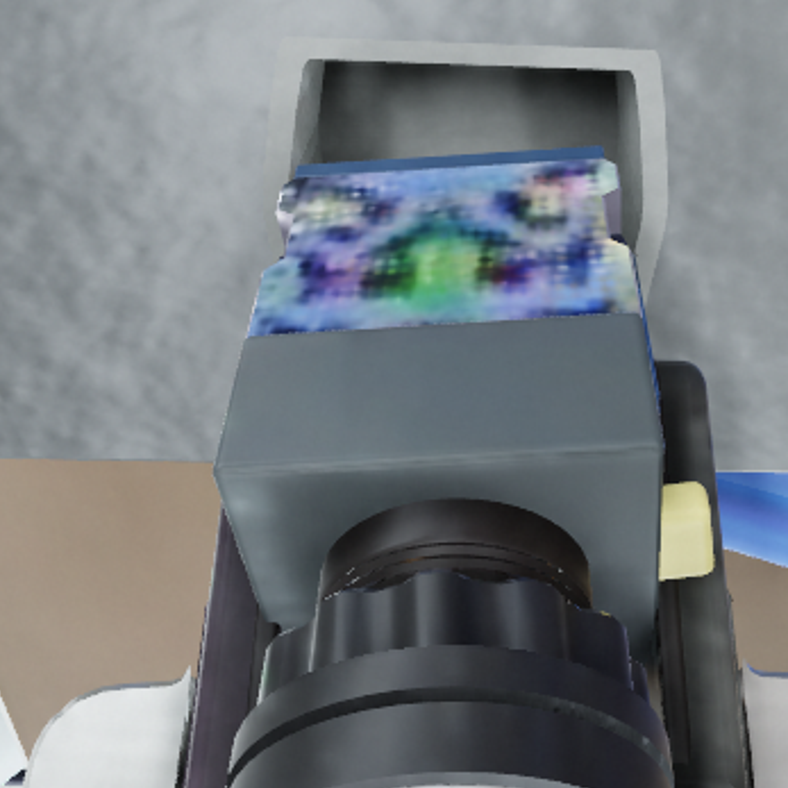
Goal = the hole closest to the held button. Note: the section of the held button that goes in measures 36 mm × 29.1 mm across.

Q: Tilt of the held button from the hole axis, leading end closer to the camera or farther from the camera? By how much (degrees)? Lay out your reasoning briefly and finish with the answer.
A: If it were straight, the held button would be seen about 26° from end-on
It's seen about 40° from end-on
Its rear end leans 40 - 26 = 14° farther from the camera, so its leading end points closer to the camera
=> Closer, 14 deg
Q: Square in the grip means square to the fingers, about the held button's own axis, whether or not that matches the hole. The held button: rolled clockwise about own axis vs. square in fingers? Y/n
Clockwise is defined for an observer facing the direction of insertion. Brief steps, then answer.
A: Across its leading end, its midline runs from (298, 273) to (626, 253)
Square in the fingers, that would run from (296, 264) to (626, 262)
So it's rolled about 4° counterclockwise
=> No
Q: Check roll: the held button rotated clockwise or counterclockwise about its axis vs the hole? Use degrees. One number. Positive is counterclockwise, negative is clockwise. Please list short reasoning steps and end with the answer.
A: Across its leading end, its midline runs from (298, 273) to (626, 253)
Matched to the hole, that would run from (296, 259) to (625, 266)
So it's rolled about 6° counterclockwise
=> 6
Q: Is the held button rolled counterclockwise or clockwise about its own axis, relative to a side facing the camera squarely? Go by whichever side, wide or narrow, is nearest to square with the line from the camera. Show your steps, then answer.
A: Across its leading end, its midline runs from (298, 273) to (626, 253)
Square to the camera, that would run from (296, 260) to (625, 266)
So it's rolled about 6° counterclockwise
=> Counterclockwise
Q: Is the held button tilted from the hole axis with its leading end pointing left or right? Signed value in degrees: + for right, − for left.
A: -1
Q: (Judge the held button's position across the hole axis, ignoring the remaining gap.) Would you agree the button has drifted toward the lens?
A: No
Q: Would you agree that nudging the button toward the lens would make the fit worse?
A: No
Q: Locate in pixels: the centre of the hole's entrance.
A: (466, 207)
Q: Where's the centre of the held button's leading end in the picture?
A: (462, 263)
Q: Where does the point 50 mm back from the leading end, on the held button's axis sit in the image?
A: (453, 725)
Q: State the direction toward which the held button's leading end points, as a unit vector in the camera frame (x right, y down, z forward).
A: [-0.03, -0.61, 0.79]
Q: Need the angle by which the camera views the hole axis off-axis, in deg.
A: 23 deg
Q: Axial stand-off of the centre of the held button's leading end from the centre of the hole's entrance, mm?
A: 10.5 mm
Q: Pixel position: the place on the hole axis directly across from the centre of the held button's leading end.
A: (465, 246)
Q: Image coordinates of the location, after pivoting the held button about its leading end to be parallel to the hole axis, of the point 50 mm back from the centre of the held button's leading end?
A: (447, 606)
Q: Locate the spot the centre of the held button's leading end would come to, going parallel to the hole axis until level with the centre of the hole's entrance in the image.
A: (464, 222)
